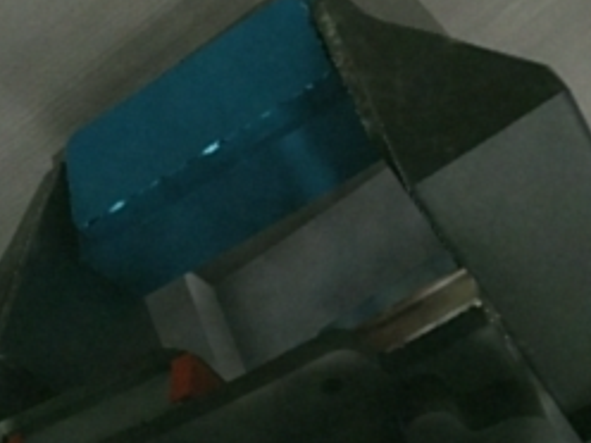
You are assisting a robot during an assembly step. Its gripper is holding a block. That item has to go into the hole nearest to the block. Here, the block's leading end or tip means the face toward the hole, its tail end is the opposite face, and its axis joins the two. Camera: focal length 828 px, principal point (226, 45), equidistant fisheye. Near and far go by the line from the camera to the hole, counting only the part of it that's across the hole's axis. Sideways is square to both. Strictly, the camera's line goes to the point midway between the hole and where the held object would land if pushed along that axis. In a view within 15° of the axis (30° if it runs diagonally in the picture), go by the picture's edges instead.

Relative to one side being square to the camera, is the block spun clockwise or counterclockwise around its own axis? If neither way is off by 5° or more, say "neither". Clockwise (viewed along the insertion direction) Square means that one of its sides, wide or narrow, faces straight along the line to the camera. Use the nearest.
Clockwise

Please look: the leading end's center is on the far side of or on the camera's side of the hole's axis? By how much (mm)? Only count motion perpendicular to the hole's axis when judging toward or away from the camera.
13.2 mm to the far side

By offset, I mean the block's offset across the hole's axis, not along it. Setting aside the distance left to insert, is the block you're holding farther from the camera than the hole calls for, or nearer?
Farther

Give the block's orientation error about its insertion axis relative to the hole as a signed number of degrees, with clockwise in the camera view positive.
6°

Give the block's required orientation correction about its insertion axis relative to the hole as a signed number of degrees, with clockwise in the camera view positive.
-6°

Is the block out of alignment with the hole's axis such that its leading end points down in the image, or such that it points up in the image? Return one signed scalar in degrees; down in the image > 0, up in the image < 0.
0

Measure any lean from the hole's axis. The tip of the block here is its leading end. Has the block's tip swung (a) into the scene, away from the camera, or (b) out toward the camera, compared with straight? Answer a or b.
b

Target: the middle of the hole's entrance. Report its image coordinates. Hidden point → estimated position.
(326, 241)

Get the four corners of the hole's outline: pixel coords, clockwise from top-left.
(180, 264), (416, 100), (496, 209), (226, 387)

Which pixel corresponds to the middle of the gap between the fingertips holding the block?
(225, 129)

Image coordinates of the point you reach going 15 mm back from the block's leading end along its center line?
(210, 133)

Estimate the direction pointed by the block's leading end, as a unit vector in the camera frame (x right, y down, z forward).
[0.54, 0.60, 0.60]

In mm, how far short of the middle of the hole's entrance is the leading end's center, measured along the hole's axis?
19.0 mm

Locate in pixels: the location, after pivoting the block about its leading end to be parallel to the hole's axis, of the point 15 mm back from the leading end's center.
(211, 135)

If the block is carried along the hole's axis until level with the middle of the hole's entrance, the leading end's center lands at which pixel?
(291, 210)
